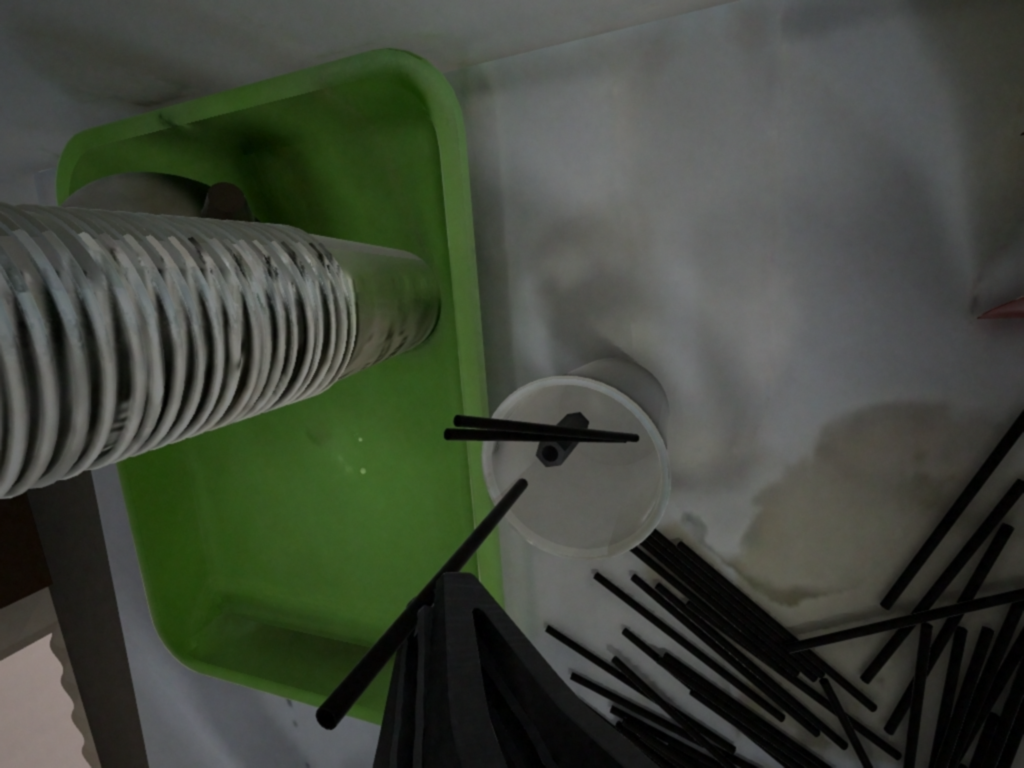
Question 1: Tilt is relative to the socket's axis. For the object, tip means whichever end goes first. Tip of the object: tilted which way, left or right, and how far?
3° to the left
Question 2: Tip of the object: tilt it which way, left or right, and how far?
3° to the right
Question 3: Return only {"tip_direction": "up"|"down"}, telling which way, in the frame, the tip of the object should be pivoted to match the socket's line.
{"tip_direction": "up"}
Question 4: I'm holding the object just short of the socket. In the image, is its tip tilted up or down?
Down
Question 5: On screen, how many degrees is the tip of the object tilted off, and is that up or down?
2°, down
